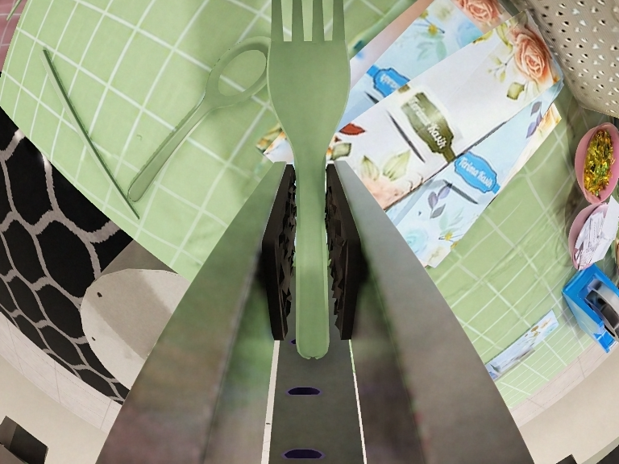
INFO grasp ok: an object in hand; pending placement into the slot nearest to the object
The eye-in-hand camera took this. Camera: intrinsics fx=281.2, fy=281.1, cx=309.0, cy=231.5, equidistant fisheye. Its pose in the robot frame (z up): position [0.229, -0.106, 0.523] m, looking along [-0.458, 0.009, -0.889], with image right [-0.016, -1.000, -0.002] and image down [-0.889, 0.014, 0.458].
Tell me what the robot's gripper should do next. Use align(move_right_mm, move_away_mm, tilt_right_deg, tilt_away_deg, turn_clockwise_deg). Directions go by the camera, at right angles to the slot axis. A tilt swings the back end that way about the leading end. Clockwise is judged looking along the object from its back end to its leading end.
align(-4.9, -9.9, 0, 1, 0)
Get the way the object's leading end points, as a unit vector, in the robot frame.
[-1.00, 0.00, -0.02]
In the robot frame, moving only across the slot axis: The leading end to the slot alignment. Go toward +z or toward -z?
+z
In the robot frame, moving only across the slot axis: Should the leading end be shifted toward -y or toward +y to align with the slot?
+y
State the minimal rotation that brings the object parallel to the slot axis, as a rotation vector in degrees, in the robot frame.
[0, 1, 0]
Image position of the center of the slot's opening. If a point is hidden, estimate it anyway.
[304, 391]
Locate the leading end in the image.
[312, 357]
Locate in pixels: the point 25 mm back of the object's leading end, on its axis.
[312, 323]
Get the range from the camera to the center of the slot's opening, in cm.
15.0 cm
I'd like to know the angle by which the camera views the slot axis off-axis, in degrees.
30
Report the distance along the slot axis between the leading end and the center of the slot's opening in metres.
0.016 m
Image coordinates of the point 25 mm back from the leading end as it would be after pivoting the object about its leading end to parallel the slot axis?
[312, 322]
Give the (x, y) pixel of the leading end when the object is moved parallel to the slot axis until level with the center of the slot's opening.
[312, 375]
